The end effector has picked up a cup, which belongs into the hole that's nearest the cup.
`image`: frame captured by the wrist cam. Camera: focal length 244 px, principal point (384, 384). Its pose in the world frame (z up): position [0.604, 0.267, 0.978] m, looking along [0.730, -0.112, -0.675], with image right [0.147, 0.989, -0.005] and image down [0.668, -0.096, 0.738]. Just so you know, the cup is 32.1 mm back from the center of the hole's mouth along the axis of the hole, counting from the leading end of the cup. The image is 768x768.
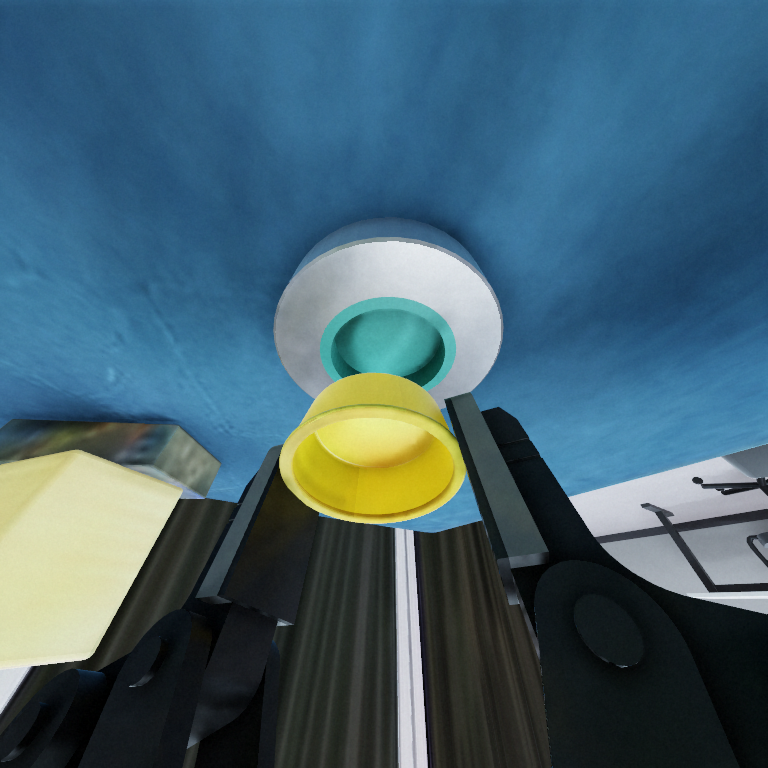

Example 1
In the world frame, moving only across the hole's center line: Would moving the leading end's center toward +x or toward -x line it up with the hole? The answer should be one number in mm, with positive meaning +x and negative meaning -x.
1

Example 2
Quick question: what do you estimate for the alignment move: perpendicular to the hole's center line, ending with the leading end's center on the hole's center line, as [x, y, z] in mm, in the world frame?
[0.9, 4.0, 0.0]

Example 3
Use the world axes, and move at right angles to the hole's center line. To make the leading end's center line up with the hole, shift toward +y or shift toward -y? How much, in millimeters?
+y, 4 mm

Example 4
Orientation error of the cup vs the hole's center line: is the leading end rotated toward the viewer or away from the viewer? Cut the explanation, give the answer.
away

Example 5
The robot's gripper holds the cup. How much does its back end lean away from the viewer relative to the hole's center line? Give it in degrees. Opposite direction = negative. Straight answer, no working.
-13
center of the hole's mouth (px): (387, 359)
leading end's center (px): (375, 426)
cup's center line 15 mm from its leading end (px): (373, 466)
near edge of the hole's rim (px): (389, 308)
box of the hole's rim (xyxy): [330, 308, 444, 395]
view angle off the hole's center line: 42°
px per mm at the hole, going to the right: 2.5
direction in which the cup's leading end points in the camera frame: [0.00, -0.57, 0.82]
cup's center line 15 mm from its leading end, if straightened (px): (374, 472)
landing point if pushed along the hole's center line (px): (377, 358)
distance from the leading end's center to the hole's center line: 4 mm
